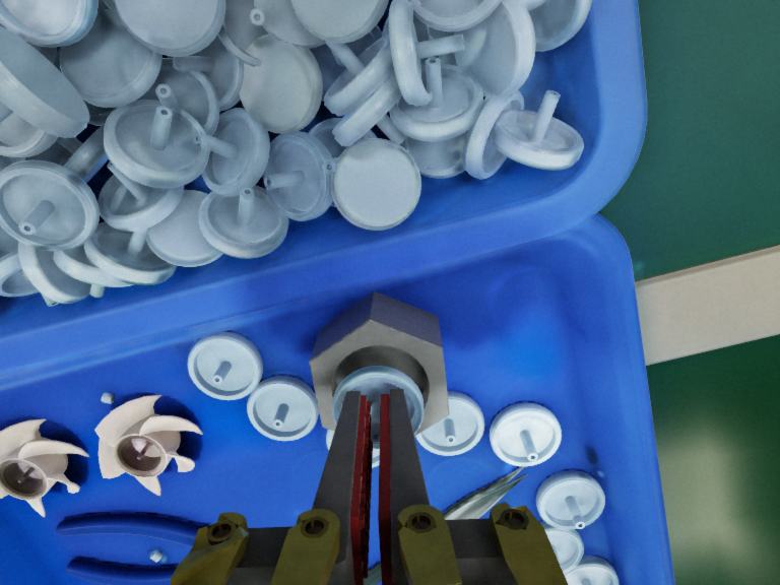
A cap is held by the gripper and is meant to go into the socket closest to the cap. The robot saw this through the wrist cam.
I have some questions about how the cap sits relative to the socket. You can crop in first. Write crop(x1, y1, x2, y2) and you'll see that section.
crop(300, 290, 500, 490)
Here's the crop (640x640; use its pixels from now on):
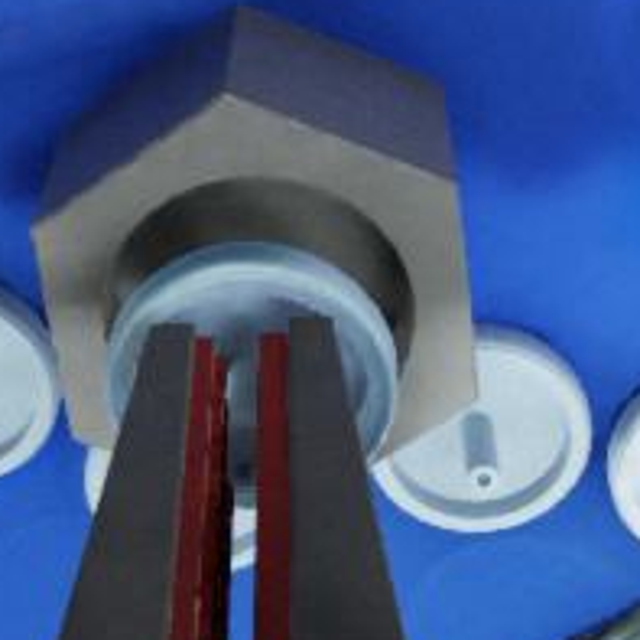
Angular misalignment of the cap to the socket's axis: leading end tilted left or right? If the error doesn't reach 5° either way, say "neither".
neither
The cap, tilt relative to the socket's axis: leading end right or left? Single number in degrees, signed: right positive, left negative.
0.1
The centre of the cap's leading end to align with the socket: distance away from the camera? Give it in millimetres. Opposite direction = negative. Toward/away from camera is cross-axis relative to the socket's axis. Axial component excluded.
2.9
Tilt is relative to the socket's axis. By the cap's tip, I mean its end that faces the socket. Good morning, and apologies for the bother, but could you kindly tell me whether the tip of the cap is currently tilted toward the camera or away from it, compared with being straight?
Toward
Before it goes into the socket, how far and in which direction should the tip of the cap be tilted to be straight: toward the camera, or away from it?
2.9° away from the camera
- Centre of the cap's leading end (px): [252, 359]
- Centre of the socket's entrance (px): [258, 318]
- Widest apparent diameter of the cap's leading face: 274 px
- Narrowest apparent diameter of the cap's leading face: 228 px
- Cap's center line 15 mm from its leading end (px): [245, 445]
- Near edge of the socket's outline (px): [269, 176]
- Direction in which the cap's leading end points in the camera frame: [0.03, -0.40, 0.92]
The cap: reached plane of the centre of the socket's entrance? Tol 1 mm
No
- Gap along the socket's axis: 13.4 mm
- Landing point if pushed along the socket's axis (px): [257, 297]
